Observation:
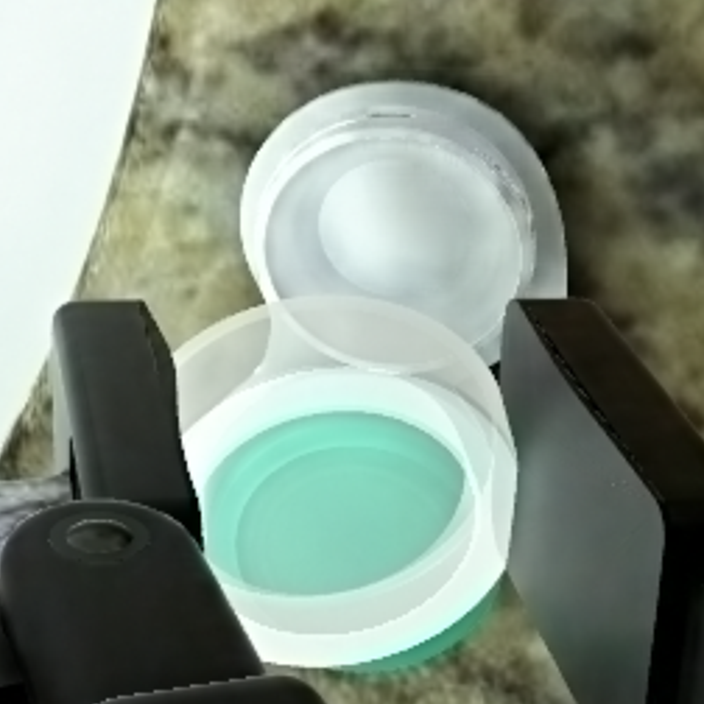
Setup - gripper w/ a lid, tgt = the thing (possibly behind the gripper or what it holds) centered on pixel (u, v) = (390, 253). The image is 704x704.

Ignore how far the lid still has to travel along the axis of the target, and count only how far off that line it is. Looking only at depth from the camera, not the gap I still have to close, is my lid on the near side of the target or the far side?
It's on the near side.
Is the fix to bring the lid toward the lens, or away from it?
Away from the lens, 0.7 mm.
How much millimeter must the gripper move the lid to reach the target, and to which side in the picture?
3.2 mm to the right
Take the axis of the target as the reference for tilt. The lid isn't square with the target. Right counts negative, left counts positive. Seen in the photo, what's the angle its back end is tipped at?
-17°
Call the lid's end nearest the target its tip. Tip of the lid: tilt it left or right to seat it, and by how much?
Right by 17°
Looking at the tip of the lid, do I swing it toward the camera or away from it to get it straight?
Away
